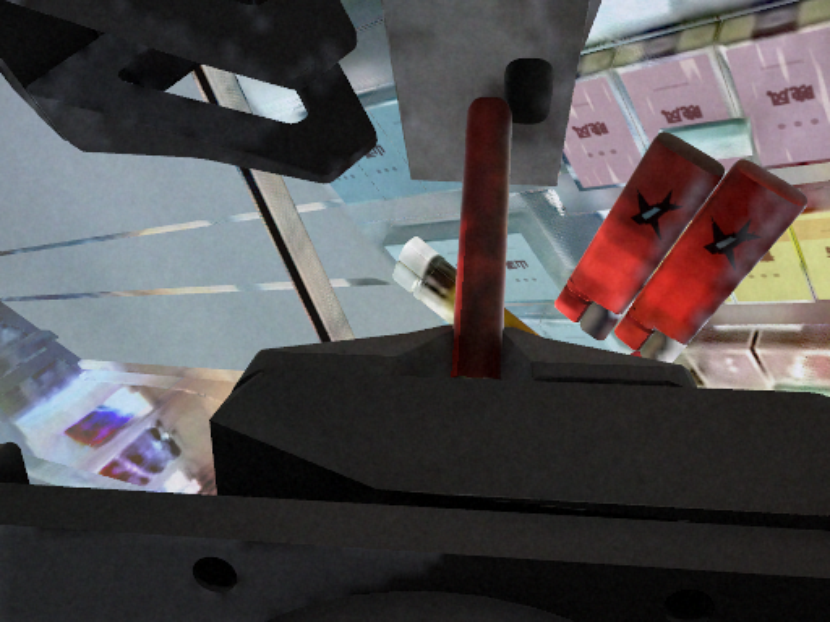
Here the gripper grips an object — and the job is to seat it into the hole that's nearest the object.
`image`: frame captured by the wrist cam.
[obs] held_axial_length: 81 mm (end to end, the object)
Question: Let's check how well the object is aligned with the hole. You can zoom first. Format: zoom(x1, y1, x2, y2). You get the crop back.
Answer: zoom(350, 10, 800, 460)
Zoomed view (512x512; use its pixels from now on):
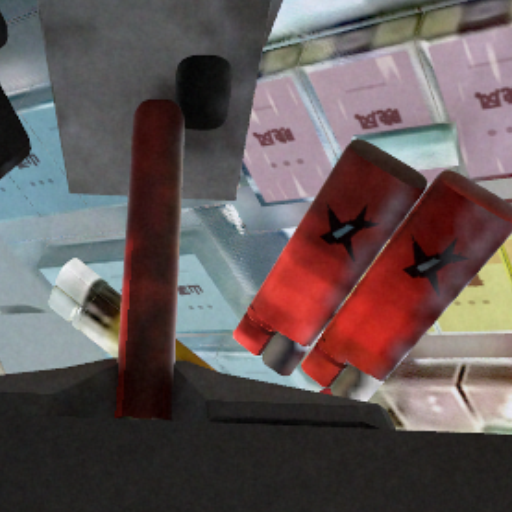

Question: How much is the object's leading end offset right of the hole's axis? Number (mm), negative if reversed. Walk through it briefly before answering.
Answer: Leading end at (159, 129), hole at (202, 94)
Gap along the axis ≈ 4.4 mm
Pushed straight in, it lands at (160, 111)
Its miss has a component of 40.8 px left
Scale that way ≈ 4.94 px/mm
Offset = 40.8 / 4.94 = 8.3 mm
So: -8.3

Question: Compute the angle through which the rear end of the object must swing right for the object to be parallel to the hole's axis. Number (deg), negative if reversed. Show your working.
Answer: Leading end at (159, 129)
50 mm back along its center line: (146, 358)
If it were straight, that would be at (141, 357)
The difference has a component of 5.2 px right
At about 5.41 px/mm, that's 5.2 / 5.41 = 1.0 mm
Its rear end leans asin(1.0 / 50) = 1° that way, so its leading end points left
So: -1

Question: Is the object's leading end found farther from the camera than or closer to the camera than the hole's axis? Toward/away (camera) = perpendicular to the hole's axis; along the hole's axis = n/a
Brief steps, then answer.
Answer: Leading end at (159, 129), hole at (202, 94)
Gap along the axis ≈ 4.4 mm
Pushed straight in, it lands at (160, 111)
Its miss has a component of 18.2 px farther from the camera
Scale that way ≈ 3.02 px/mm
Offset = 18.2 / 3.02 = 6.0 mm
So: Farther

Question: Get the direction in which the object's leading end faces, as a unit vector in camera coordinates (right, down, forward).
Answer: [0.08, -0.94, 0.34]
